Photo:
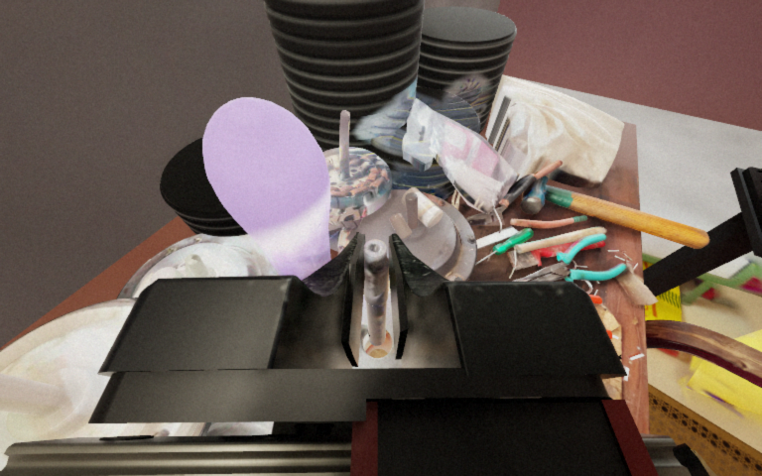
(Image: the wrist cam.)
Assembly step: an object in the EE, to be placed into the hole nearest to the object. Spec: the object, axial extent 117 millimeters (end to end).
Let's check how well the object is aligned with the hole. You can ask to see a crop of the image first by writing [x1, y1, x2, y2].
[320, 290, 420, 390]
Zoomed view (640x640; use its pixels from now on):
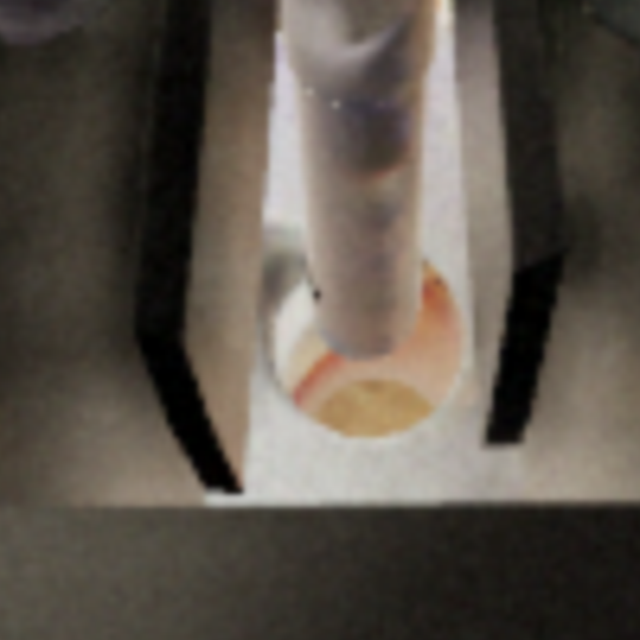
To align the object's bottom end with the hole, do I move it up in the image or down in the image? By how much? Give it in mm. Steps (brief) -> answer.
Lower end at (365, 308), hole at (368, 335)
Gap along the axis ≈ 22.1 mm
Pushed straight in, it lands at (368, 350)
Its miss has a component of 14.9 px down in the image
Scale that way ≈ 7.33 px/mm
Offset = 14.9 / 7.33 = 2.0 mm
Final answer: Up, 2.0 mm
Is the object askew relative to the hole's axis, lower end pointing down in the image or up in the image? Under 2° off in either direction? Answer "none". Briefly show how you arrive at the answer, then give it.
Lower end at (365, 308)
50 mm back along its center line: (361, 127)
If it were straight, that would be at (357, 182)
The difference has a component of 55.8 px up in the image
At about 9.03 px/mm, that's 55.8 / 9.03 = 6.2 mm
Its back end leans asin(6.2 / 50) = 7° that way, so its lower end points down in the image
Final answer: Down
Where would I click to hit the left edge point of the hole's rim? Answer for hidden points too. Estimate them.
(271, 335)
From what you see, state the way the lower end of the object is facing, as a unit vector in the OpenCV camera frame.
[0.00, 0.68, 0.74]
